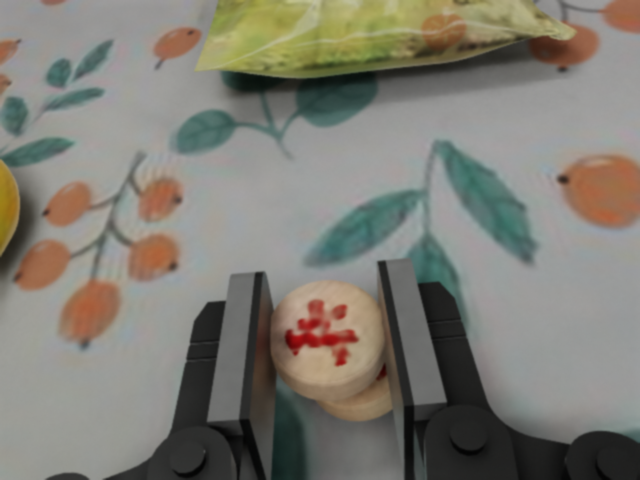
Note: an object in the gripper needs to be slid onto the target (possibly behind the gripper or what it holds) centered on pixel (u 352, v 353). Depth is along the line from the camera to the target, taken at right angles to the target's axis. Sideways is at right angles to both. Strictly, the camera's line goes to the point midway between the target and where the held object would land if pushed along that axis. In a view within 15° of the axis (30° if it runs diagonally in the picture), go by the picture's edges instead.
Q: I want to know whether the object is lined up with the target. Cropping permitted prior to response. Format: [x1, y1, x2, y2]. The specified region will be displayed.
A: [210, 200, 490, 480]
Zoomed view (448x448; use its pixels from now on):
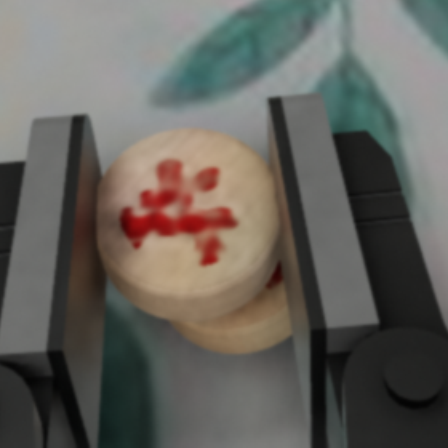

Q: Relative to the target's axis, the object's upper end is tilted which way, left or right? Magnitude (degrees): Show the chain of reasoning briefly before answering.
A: Lower end at (191, 238)
10 mm back along its center line: (185, 200)
If it were straight, that would be at (174, 202)
The difference has a component of 11.3 px right
At about 7.88 px/mm, that's 11.3 / 7.88 = 1.4 mm
Its upper end leans asin(1.4 / 10) = 8° that way, so its lower end points left
=> right, 8 deg
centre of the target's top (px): (228, 244)
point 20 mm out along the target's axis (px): (196, 170)
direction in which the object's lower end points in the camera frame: [0.09, 0.62, 0.78]
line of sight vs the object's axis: 29 deg
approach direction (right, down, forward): [0.24, 0.60, 0.77]
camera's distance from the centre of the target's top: 13.3 cm
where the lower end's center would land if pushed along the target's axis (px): (198, 252)
